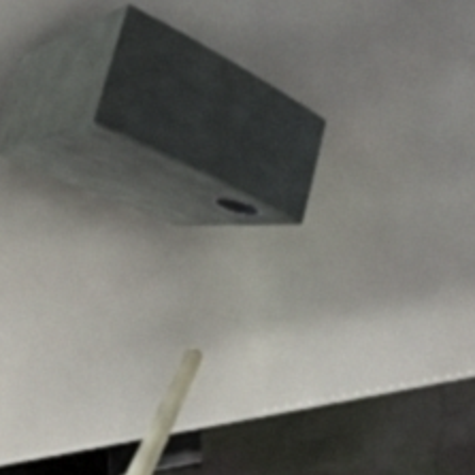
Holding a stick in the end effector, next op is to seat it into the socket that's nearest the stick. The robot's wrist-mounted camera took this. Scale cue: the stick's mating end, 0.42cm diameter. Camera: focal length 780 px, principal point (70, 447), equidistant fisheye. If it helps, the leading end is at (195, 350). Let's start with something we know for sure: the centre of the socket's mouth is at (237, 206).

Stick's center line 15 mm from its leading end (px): (163, 421)
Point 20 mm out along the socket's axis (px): (211, 304)
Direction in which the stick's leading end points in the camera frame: [0.43, -0.90, 0.04]
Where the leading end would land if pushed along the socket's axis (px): (233, 207)
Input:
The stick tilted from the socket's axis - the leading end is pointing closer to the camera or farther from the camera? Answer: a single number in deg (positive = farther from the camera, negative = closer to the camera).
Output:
9
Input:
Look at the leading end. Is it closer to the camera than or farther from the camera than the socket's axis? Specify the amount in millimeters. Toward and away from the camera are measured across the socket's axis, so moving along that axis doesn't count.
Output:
Farther, 2 mm
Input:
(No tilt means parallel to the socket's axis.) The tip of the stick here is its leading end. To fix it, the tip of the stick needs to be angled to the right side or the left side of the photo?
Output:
It needs to be angled to the left side.
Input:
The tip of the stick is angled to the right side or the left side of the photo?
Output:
It is angled to the right side.
